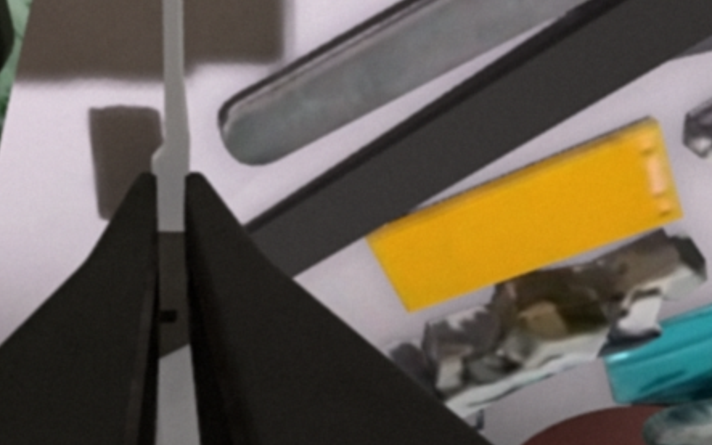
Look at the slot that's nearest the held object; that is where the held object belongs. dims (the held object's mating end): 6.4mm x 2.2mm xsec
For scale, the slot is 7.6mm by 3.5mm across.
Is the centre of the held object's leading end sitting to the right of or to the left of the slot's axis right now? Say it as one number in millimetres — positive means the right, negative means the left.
3.4
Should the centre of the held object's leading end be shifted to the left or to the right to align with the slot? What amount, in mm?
left, 3.4 mm
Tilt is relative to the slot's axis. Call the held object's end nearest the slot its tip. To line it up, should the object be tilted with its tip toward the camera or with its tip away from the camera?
Tilt it 19° with its tip toward the camera.
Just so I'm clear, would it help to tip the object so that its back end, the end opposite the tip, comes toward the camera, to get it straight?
No
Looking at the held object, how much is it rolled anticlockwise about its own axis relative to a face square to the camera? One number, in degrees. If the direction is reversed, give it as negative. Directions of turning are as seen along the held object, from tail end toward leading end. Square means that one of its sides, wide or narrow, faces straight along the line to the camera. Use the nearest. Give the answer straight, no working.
-2
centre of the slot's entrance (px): x=158, y=316
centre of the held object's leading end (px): x=171, y=227
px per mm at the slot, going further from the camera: 4.0
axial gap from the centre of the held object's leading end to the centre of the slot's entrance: 22.7 mm
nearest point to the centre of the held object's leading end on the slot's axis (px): x=152, y=229
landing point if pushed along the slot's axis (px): x=175, y=315
